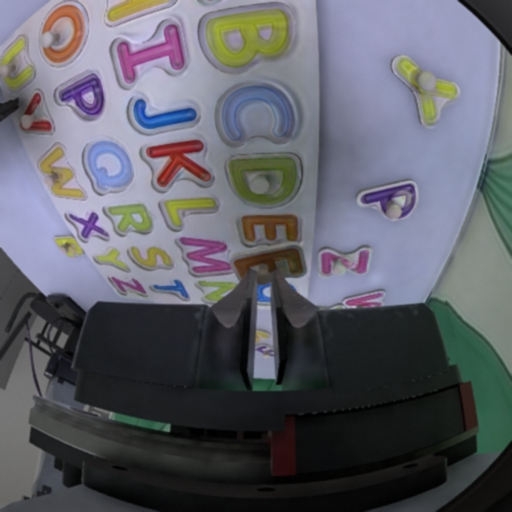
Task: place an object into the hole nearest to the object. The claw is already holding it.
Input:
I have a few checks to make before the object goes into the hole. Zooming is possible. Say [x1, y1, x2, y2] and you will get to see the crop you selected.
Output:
[180, 160, 310, 290]
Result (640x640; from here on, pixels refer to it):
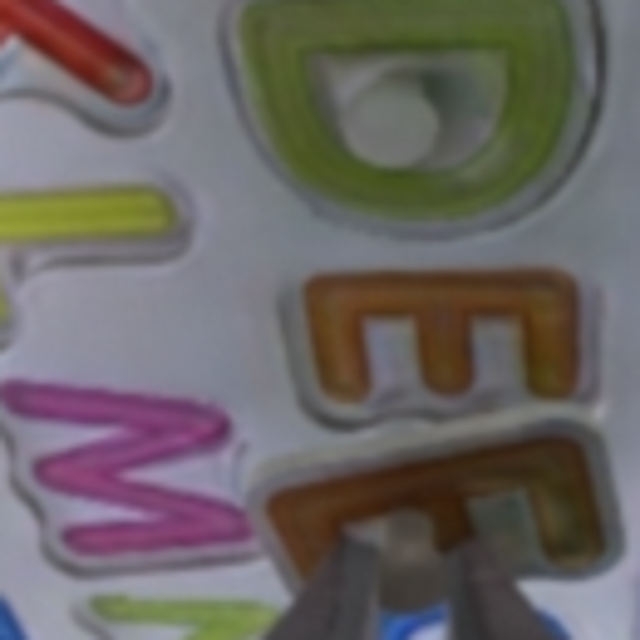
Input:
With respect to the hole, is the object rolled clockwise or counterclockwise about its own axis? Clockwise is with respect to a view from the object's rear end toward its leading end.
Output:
counterclockwise
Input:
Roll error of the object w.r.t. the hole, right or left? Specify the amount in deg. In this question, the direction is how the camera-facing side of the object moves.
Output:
9° left
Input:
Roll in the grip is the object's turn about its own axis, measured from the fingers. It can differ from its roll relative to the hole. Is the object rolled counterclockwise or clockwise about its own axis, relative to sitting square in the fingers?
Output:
counterclockwise
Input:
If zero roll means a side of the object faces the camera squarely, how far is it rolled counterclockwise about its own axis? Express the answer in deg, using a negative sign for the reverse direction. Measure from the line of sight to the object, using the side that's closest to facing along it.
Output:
13
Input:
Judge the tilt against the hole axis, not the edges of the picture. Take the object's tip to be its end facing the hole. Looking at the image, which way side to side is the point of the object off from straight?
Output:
Left
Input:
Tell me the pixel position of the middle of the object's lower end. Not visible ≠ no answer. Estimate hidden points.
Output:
(439, 512)
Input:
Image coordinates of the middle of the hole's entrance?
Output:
(442, 352)
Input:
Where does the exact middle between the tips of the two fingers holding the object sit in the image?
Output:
(406, 532)
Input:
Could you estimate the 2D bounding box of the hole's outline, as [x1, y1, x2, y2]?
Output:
[277, 262, 602, 433]
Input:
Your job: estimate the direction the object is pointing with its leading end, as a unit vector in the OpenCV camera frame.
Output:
[0.01, -0.73, 0.69]
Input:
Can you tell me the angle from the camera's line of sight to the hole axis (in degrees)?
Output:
41
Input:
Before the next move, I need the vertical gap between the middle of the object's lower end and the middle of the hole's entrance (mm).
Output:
31.1
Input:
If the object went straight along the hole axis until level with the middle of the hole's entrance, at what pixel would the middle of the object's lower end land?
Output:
(455, 350)
